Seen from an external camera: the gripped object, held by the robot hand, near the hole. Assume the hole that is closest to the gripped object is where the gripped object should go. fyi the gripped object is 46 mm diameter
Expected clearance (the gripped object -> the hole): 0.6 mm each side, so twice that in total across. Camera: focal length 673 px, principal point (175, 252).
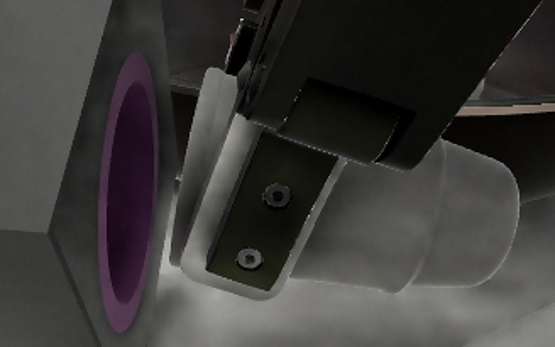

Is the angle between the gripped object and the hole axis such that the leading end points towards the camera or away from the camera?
towards
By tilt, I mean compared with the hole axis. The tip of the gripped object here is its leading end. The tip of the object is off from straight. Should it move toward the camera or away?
away
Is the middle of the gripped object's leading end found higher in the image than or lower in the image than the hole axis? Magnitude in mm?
higher, 7 mm
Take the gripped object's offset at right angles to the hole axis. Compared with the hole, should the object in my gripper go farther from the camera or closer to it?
It should go closer to the camera.
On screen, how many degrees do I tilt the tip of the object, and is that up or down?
7°, down
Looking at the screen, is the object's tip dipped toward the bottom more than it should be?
No
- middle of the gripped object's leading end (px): (189, 168)
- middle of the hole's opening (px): (133, 194)
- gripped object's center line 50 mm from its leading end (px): (405, 210)
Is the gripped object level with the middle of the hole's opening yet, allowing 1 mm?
no
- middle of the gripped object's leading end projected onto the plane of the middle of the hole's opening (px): (147, 165)
